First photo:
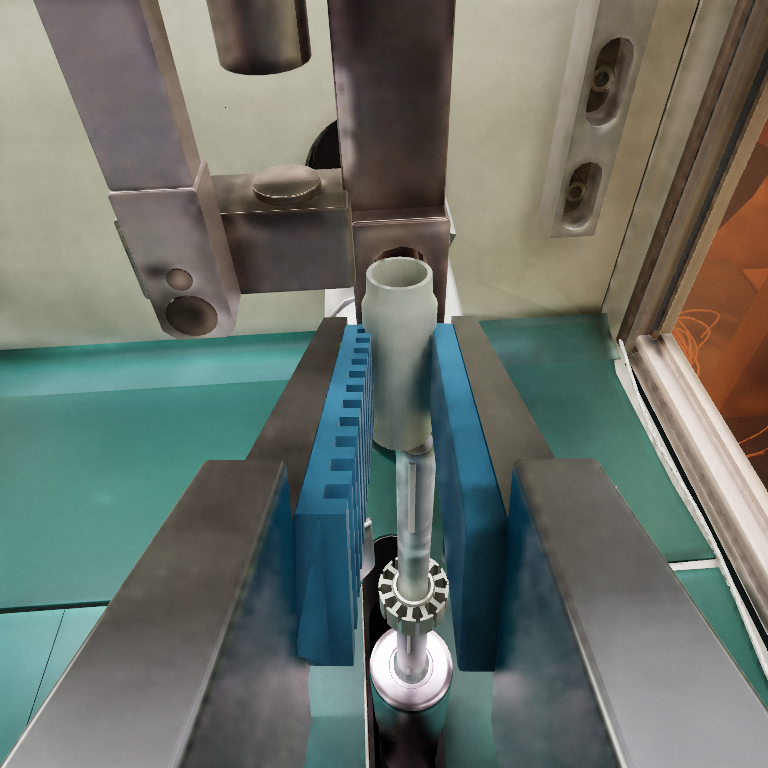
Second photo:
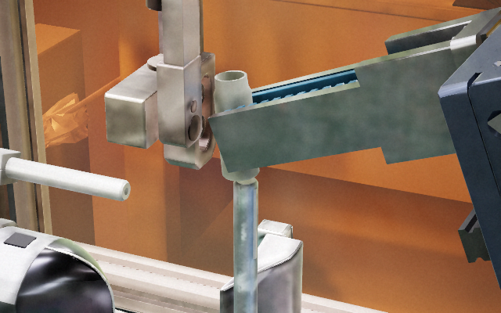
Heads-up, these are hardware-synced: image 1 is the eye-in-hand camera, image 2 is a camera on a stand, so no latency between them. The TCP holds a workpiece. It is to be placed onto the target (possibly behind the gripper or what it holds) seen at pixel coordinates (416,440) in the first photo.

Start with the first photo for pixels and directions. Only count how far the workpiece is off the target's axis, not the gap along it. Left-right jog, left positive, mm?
-2.9 mm
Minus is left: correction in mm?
2.9 mm
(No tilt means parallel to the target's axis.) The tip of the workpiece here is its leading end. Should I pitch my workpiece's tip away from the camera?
Yes.
